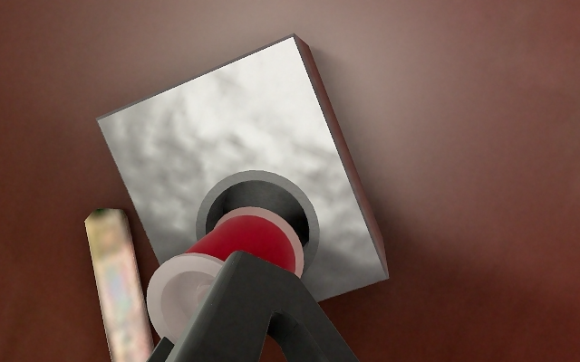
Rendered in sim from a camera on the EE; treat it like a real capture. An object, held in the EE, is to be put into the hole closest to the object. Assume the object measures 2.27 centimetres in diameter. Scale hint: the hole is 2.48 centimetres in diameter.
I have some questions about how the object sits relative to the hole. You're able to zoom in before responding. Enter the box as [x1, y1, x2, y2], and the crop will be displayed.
[150, 140, 370, 360]
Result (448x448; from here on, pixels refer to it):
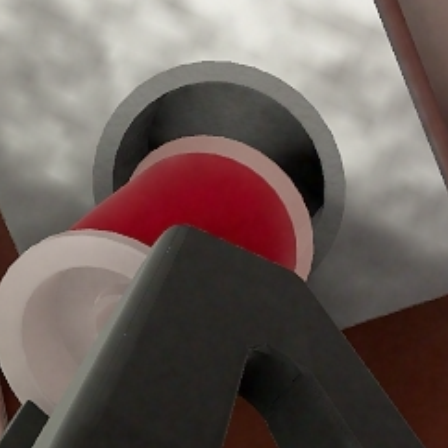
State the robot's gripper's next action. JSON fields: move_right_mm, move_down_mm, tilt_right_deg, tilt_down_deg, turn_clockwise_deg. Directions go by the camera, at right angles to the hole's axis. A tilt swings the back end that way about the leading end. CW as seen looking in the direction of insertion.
{"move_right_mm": -1.0, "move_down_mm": -3.5, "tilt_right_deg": 11, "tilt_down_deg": -7, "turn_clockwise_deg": 0}
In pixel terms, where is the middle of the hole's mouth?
(217, 187)
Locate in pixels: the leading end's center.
(218, 229)
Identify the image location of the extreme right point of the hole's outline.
(325, 190)
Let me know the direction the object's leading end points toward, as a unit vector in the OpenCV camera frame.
[0.32, -0.28, 0.91]
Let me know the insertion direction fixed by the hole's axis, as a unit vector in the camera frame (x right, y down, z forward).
[0.13, -0.17, 0.98]
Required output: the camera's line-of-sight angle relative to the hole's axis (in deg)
18.5°
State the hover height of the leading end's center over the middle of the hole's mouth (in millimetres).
4.9 mm
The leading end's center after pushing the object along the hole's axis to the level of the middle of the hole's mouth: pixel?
(225, 216)
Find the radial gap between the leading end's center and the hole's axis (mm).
3.7 mm
